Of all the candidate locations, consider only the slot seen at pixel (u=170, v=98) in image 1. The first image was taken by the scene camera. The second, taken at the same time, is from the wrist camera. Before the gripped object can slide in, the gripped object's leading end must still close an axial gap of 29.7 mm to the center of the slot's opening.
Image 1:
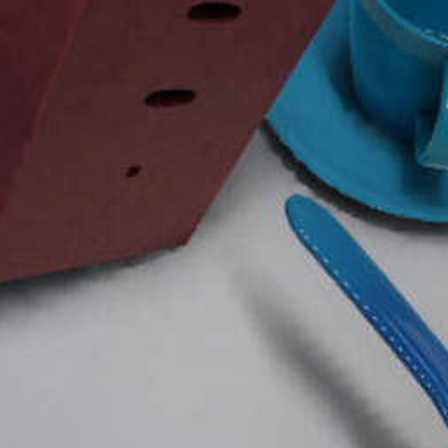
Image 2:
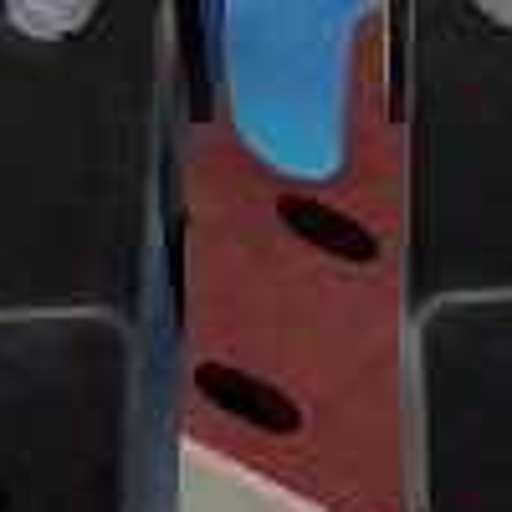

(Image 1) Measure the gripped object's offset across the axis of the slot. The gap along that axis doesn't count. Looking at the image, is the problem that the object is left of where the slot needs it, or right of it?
It's right of it.
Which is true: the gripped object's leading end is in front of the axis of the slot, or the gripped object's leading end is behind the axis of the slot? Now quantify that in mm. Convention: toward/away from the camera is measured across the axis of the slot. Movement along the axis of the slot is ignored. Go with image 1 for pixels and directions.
6.8 mm behind
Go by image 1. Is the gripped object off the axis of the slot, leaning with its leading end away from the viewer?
No
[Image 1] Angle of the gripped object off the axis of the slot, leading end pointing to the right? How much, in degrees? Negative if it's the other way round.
-2
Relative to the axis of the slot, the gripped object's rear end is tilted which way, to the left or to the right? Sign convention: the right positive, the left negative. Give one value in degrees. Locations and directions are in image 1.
+2
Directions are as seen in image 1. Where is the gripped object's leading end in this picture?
[290, 197]
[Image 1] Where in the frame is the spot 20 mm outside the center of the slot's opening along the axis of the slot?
[225, 170]
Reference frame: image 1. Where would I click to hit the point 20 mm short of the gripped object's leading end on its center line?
[358, 277]
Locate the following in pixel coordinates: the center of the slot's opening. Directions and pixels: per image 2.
[327, 228]
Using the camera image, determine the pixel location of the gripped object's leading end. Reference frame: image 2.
[287, 163]
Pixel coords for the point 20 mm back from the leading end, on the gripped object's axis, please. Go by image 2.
[287, 93]
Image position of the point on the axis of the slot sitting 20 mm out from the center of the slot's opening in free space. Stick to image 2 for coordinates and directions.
[357, 208]
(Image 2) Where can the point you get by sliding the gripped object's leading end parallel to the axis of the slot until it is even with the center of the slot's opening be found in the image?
[249, 198]
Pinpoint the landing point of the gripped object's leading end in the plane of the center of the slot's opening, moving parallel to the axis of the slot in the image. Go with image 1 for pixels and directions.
[208, 92]
